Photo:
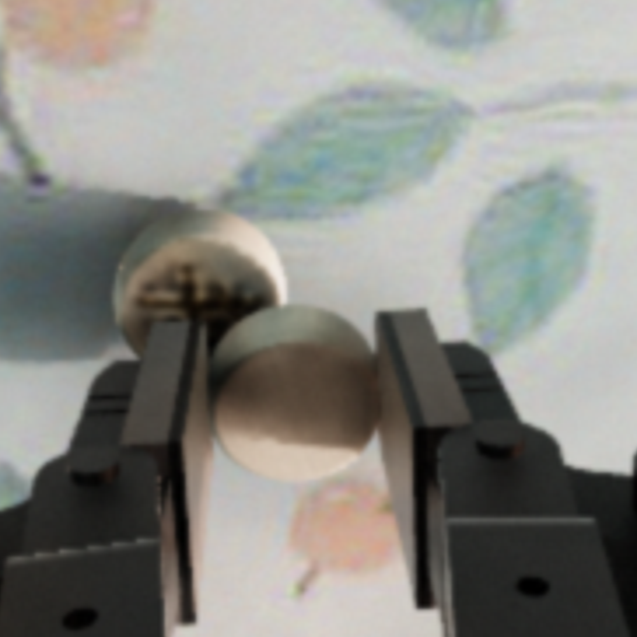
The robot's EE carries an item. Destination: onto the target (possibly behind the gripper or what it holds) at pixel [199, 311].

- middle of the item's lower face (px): (292, 372)
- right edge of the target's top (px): (283, 313)
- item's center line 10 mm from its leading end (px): (294, 414)
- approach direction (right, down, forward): [-0.07, -0.35, 0.93]
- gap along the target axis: 0.0021 m
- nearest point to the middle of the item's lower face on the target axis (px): (198, 318)
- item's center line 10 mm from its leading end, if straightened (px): (294, 411)
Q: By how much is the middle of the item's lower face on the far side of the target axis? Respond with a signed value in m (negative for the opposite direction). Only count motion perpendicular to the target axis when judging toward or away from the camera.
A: +0.0083
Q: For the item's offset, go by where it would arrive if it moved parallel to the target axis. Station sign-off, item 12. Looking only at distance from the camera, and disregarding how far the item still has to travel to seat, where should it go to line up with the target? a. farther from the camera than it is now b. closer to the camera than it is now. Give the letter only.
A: b
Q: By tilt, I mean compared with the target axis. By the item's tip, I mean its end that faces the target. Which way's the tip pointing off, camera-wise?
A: Toward the camera.
